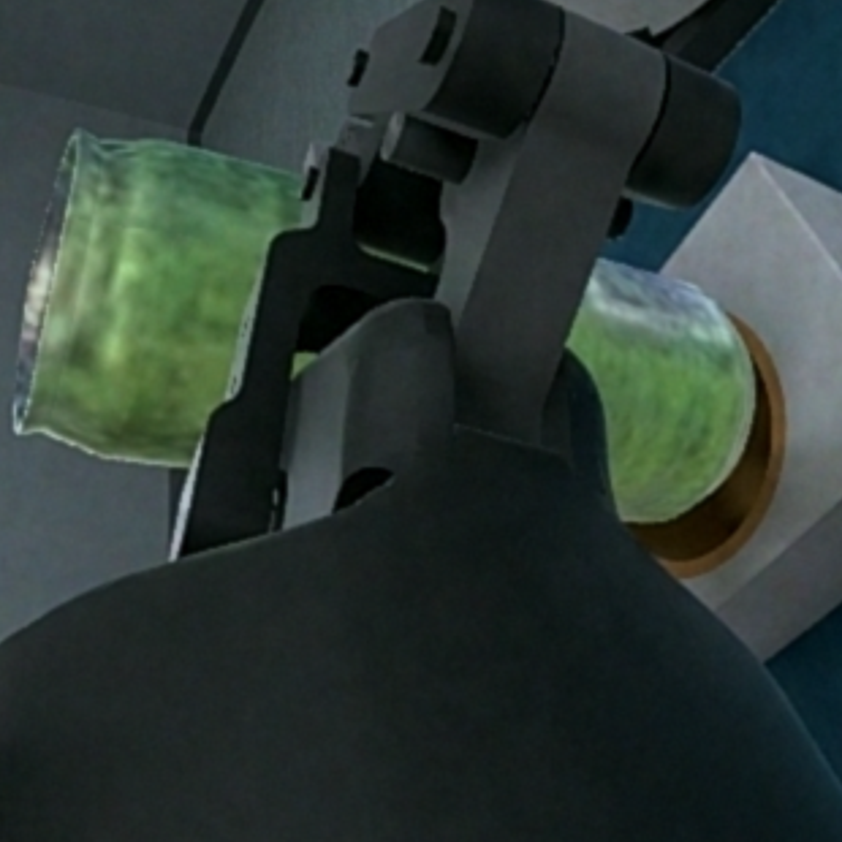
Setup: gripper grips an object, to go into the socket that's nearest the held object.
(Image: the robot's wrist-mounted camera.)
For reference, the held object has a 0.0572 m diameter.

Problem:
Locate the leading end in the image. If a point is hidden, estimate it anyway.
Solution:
(681, 405)
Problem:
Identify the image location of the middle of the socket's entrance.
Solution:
(682, 441)
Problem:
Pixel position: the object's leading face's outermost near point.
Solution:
(756, 417)
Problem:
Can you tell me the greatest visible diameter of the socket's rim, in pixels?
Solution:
240
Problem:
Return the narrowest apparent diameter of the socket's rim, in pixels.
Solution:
163
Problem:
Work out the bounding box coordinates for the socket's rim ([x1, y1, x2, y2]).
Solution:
[606, 323, 772, 562]
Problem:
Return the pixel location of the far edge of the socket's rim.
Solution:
(609, 427)
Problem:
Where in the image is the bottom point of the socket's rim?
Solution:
(660, 558)
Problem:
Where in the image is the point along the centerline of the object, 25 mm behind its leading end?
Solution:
(603, 391)
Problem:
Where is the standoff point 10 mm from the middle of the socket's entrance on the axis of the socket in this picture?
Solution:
(652, 437)
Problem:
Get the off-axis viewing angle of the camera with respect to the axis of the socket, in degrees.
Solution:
47
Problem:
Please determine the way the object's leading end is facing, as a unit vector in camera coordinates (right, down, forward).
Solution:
[0.84, 0.18, 0.51]
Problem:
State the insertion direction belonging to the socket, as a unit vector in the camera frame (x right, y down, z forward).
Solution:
[0.85, 0.18, 0.50]
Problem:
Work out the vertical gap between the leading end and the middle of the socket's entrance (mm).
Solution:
3
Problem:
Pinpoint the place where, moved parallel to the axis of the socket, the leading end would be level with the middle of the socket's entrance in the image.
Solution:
(689, 407)
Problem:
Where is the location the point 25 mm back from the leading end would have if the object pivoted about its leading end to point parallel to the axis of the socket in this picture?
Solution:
(602, 390)
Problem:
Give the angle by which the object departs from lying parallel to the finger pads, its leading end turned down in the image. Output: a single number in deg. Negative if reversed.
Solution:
0
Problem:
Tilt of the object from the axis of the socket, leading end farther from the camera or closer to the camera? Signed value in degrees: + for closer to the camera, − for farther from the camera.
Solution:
-1
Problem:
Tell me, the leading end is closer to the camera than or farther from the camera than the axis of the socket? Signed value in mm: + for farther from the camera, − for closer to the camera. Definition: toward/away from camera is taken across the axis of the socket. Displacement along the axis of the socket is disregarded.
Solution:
0
